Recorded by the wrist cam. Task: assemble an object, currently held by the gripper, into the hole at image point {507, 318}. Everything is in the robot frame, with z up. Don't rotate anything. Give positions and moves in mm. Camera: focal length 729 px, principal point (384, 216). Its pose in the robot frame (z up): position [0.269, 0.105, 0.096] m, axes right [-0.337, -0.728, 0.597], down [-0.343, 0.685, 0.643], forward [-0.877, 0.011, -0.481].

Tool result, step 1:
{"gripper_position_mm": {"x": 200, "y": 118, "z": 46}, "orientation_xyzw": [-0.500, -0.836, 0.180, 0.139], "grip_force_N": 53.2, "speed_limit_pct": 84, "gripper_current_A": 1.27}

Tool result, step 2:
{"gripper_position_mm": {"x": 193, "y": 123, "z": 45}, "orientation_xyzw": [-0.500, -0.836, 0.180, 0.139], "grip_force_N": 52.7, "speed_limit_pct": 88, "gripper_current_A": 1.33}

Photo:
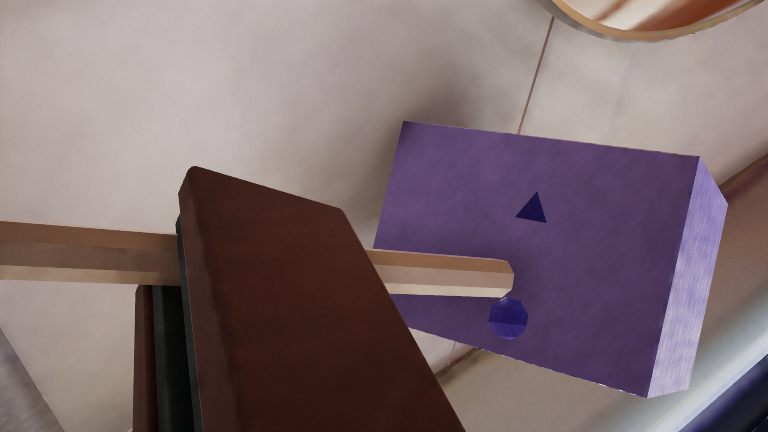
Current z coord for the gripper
45 mm

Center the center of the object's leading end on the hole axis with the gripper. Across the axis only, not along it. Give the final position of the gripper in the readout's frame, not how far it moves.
{"x": 191, "y": 133, "z": 43}

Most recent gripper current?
1.33 A

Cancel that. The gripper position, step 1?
{"x": 200, "y": 118, "z": 46}

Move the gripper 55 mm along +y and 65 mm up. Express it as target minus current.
{"x": 0, "y": 55, "z": 65}
